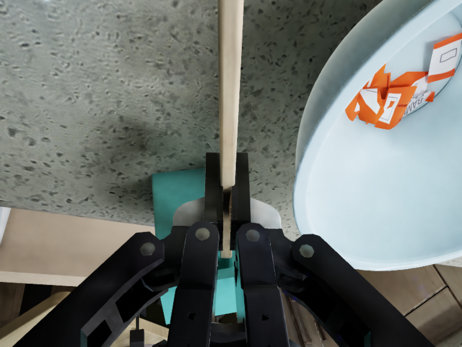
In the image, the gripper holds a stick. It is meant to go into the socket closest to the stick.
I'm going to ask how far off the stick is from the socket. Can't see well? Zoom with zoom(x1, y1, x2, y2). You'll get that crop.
zoom(190, 220, 290, 320)
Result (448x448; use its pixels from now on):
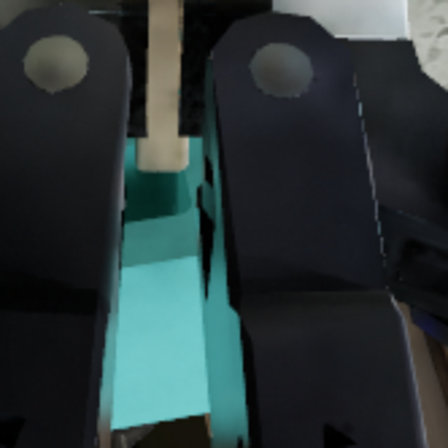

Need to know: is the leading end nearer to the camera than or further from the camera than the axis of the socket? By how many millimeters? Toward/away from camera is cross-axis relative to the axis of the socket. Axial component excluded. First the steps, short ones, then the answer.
Leading end at (161, 148), socket at (142, 181)
Gap along the axis ≈ 4.6 mm
Pushed straight in, it lands at (160, 170)
Its miss has a component of 10.7 px further from the camera
Scale that way ≈ 7.12 px/mm
Offset = 10.7 / 7.12 = 1.5 mm
Final answer: 1.5 mm further

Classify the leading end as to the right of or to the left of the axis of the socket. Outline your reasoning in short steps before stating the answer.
Leading end at (161, 148), socket at (142, 181)
Gap along the axis ≈ 4.6 mm
Pushed straight in, it lands at (160, 170)
Its miss has a component of 17.8 px to the right
Scale that way ≈ 8.29 px/mm
Offset = 17.8 / 8.29 = 2.1 mm
Final answer: right

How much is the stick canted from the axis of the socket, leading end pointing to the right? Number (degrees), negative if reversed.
0

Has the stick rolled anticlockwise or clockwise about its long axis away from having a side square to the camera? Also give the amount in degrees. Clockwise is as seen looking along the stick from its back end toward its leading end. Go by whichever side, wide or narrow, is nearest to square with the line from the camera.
2° anticlockwise

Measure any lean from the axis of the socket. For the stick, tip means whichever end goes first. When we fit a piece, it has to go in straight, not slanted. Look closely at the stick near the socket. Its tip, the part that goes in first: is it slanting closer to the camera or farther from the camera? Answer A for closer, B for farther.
B

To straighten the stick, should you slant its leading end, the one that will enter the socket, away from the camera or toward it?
toward

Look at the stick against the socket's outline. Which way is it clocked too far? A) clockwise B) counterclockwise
A
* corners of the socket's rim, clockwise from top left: (92, 150), (177, 138), (194, 212), (106, 226)
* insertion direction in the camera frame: [-0.03, 0.72, 0.70]
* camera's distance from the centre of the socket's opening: 21.0 cm
